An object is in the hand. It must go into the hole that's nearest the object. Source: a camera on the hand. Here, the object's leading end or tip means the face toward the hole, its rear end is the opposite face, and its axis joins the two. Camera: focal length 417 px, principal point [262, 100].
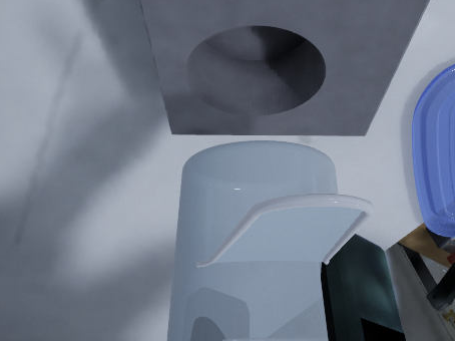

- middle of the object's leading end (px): [258, 164]
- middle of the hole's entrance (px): [255, 76]
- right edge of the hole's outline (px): [325, 75]
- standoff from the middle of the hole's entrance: 31.5 mm
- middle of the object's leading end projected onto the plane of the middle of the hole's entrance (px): [257, 82]
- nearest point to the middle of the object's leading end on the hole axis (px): [256, 159]

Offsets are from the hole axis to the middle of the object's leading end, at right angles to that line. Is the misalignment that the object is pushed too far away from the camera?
Yes

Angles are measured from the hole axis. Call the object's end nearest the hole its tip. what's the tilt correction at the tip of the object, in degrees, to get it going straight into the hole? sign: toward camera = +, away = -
-9.2°

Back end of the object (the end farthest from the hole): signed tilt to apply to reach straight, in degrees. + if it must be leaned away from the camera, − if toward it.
-9.2°
